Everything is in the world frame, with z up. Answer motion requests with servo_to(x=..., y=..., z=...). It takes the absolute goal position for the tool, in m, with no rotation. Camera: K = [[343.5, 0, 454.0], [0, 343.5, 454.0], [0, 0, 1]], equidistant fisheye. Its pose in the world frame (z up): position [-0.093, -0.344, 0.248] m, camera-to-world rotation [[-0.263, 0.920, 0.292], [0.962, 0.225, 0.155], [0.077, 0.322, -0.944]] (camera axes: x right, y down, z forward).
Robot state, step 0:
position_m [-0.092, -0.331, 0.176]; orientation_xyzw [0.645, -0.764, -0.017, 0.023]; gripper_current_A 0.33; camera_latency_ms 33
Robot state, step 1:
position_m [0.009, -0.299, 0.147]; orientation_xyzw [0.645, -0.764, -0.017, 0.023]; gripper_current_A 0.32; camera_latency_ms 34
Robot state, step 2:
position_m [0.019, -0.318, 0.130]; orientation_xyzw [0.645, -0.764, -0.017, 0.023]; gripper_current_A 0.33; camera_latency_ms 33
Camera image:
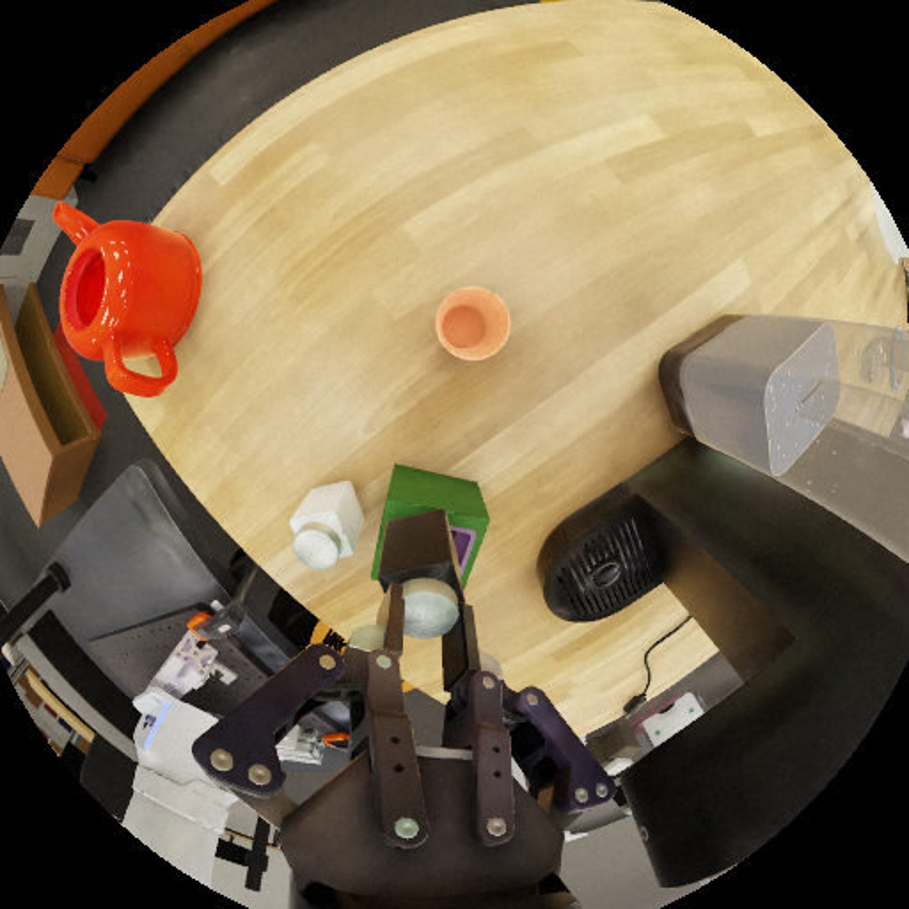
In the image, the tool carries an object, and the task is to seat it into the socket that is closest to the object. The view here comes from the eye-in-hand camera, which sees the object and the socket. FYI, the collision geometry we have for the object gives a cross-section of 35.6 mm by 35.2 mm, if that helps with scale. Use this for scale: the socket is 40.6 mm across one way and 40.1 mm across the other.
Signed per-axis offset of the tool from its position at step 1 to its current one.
[0.010, -0.019, -0.017]
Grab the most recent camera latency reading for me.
33 ms
